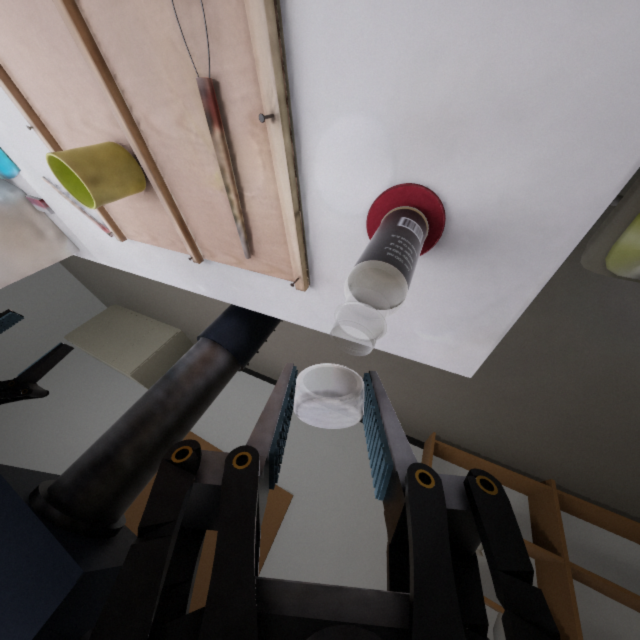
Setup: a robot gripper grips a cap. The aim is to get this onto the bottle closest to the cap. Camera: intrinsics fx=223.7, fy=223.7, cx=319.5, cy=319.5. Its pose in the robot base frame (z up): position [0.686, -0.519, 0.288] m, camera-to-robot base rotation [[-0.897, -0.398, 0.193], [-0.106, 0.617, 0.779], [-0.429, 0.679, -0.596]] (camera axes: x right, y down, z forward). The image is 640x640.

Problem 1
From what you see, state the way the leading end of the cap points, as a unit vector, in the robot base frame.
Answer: [0.33, 0.17, -0.93]
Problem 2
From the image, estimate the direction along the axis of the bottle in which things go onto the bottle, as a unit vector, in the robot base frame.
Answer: [0.00, 0.00, -1.00]
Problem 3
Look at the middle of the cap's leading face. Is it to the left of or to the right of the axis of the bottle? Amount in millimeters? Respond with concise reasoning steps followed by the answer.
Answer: Leading end at [329, 383], bottle at [352, 338]
Gap along the axis ≈ 37.8 mm
Pushed straight on, it lands at [350, 339]
Its miss has a component of 0.7 px left
Scale that way ≈ 1.39 px/mm
Offset = 0.7 / 1.39 = 0.5 mm
Answer: left, 0.5 mm
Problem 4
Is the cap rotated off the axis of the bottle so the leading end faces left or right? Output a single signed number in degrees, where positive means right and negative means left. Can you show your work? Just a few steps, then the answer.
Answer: Leading end at [329, 383]
20 mm back along its center line: [328, 414]
If it were straight, that would be at [315, 412]
The difference has a component of 11.5 px right
At about 1.79 px/mm, that's 11.5 / 1.79 = 6.4 mm
Its tail end leans asin(6.4 / 20) = 19° that way, so its leading end points left
Answer: -19
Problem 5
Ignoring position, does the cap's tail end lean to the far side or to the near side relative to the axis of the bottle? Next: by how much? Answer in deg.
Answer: near side, 11°
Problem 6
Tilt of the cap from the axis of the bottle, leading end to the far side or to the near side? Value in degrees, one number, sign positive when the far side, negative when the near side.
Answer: 11
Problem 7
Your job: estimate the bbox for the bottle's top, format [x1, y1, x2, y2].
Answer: [331, 321, 374, 353]
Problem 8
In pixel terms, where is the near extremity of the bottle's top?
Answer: [358, 324]
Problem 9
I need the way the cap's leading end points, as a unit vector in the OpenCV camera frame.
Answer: [0.09, -0.66, 0.75]
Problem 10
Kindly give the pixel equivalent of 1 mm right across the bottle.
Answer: 1.4
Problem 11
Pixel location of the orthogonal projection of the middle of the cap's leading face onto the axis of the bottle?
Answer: [331, 382]
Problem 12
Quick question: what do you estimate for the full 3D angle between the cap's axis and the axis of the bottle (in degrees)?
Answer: 22°
